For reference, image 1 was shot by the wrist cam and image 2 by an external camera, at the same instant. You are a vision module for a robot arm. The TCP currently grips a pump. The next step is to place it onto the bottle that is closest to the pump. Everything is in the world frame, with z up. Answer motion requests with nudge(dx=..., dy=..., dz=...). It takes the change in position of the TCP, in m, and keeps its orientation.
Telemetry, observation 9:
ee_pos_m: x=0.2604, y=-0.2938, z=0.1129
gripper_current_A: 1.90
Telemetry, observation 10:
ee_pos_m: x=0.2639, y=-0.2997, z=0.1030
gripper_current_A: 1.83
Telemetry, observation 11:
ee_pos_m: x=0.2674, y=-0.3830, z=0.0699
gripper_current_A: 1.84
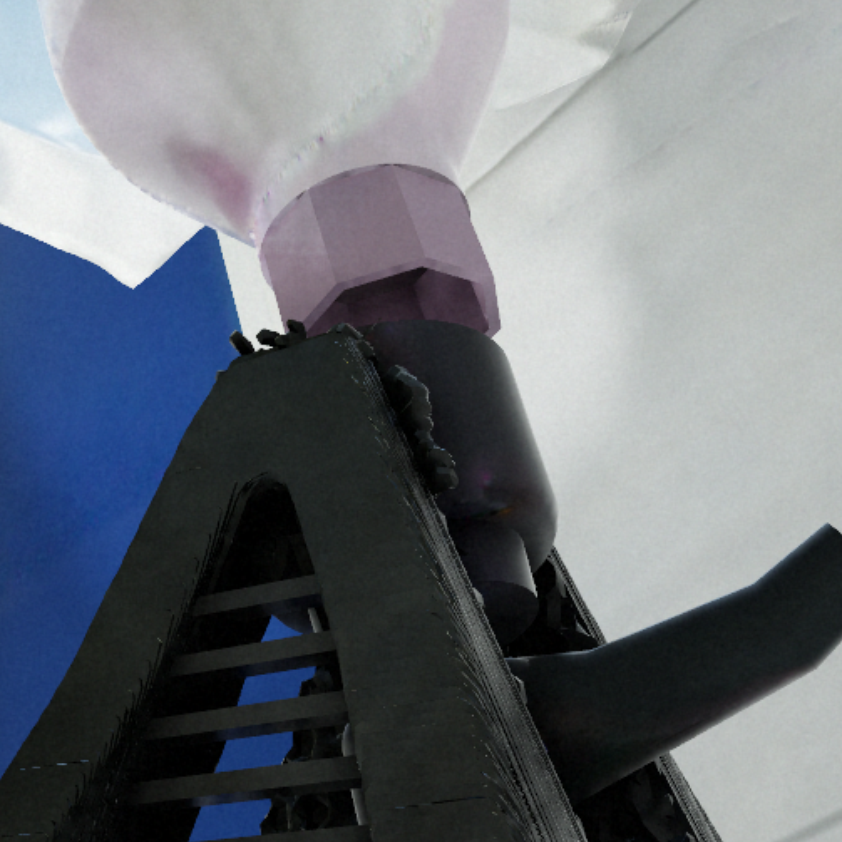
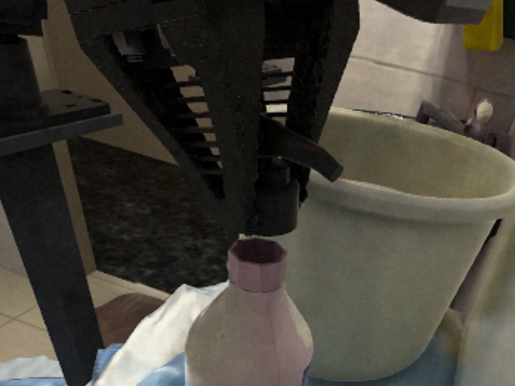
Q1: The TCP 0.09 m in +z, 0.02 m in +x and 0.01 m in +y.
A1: nudge(dx=0.0200, dy=0.0100, dz=0.0900)

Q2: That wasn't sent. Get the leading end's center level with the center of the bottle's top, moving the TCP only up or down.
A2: nudge(dx=0.0000, dy=0.0000, dz=-0.0112)
